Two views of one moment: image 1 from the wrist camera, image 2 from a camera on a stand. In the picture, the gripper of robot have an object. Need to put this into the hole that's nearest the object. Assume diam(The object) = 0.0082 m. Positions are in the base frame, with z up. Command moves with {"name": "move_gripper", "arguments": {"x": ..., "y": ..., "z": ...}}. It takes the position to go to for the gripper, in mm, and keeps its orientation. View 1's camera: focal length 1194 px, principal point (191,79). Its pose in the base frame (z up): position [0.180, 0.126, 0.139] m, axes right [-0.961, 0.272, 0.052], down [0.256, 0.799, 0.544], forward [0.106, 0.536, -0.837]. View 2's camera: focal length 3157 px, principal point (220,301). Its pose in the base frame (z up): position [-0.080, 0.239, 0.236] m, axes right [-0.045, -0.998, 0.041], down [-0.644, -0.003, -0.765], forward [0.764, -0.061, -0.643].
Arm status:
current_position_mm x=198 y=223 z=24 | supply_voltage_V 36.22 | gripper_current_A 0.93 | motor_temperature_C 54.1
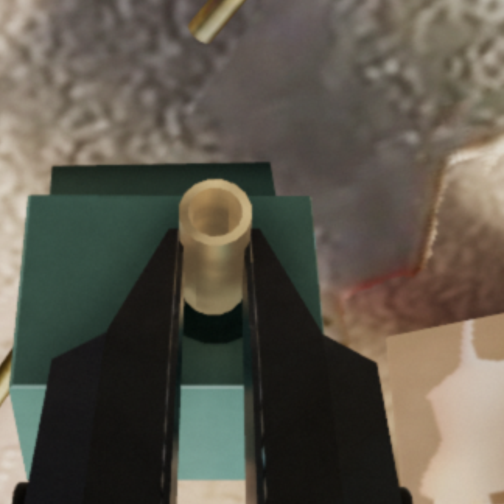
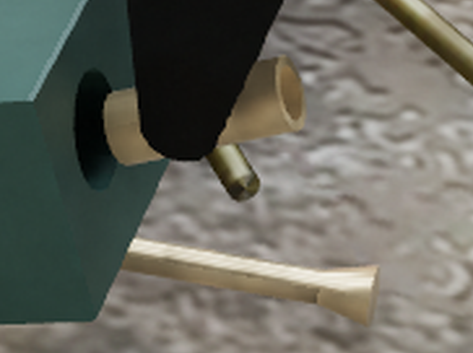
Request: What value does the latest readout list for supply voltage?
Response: 36.22 V
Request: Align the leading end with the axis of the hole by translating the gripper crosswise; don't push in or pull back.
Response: {"name": "move_gripper", "arguments": {"x": 198, "y": 223, "z": 24}}
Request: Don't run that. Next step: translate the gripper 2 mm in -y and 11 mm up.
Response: {"name": "move_gripper", "arguments": {"x": 198, "y": 221, "z": 35}}
